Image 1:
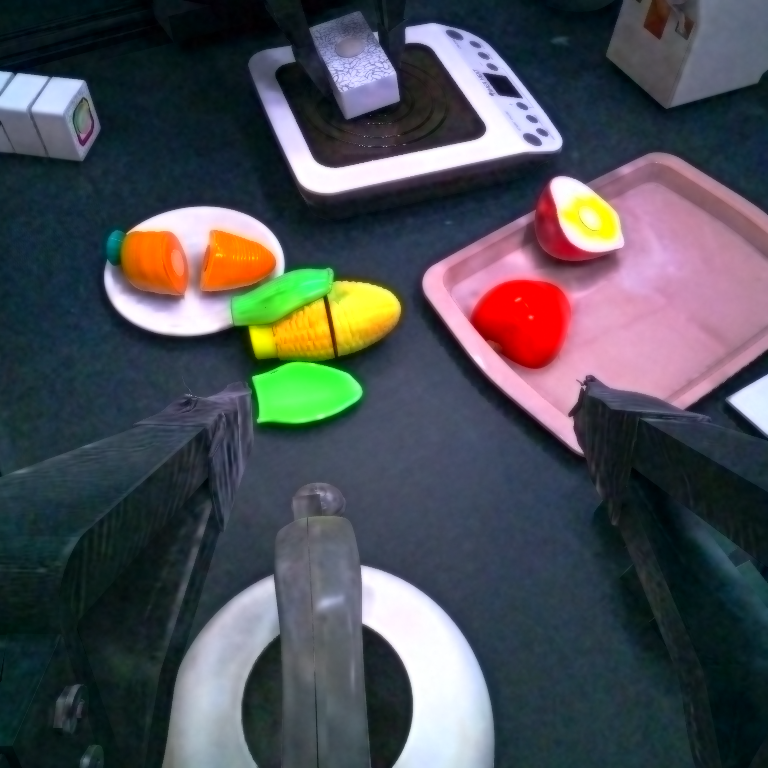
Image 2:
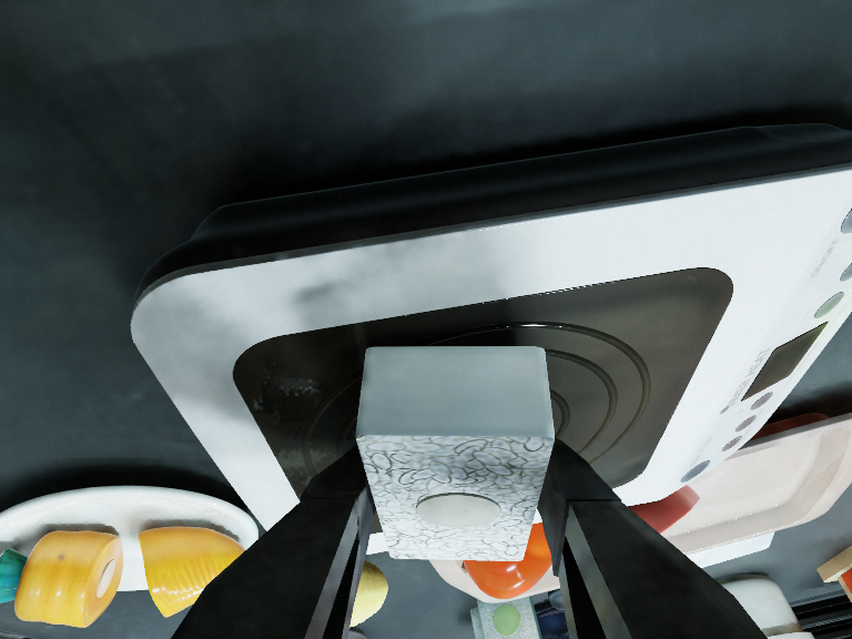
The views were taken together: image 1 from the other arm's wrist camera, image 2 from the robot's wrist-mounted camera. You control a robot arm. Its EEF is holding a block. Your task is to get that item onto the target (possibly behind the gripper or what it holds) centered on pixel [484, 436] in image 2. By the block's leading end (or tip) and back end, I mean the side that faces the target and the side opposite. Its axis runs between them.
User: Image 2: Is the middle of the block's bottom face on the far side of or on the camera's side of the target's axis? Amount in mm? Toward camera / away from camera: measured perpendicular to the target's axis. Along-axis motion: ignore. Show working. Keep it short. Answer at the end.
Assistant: Image 2: leading end at [455, 430], target at [484, 436]
Image 1: leading end at [355, 78], target at [377, 98]
Let g be the gap along the axis, d the offset away from image 2's camera, and s the offset to the right in image 2
s ≈ -7.1 mm
In image 2 it looks -3.2 mm out along the axis: 0.88 g + 0.47 d + 0.01 s = -3.2
In image 1 it looks 11.8 mm out along the axis: 0.83 g - 0.49 d + 0.26 s = 11.8
Solving: g = 5.9 mm, d = -17.8 mm
Final answer: 17.8 mm to the camera's side

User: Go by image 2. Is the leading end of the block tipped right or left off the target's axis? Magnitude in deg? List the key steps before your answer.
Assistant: Leading end at [455, 430]
20 mm back along its center line: [455, 509]
If it were straight, that would be at [472, 507]
The difference has a component of 17.0 px left
At about 4.4 px/mm, that's 17.0 / 4.4 = 3.9 mm
Its back end leans asin(3.9 / 20) = 11° that way, so its leading end points right
Final answer: 11° right

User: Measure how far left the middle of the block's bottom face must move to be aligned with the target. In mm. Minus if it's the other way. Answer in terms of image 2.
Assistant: -7.1

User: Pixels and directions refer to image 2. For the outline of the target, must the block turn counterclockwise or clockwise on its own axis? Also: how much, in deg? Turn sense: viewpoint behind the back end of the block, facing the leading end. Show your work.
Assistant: Across its leading end, its midline runs from [382, 429] to [529, 431]
Matched to the target, that would run from [383, 430] to [529, 430]
So it's rolled about 1° clockwise
Final answer: 1° counterclockwise
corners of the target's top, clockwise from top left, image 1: [239, 52], [434, 21], [529, 150], [304, 198]
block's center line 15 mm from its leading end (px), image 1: [351, 57]
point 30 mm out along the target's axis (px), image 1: [379, 54]
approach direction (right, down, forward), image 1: [-0.04, 0.56, 0.83]
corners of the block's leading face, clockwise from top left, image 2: [365, 345], [545, 345], [518, 489], [395, 487]
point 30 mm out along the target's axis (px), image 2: [512, 544]
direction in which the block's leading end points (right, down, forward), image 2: [0.03, -0.77, 0.63]
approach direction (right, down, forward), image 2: [-0.16, -0.75, 0.64]
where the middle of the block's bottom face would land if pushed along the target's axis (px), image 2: [451, 410]
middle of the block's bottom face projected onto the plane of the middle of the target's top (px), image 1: [355, 86]

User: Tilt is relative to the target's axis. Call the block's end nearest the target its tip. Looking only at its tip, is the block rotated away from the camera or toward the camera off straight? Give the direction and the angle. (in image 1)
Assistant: Away from the camera, 5°

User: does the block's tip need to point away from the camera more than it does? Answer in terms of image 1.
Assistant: no
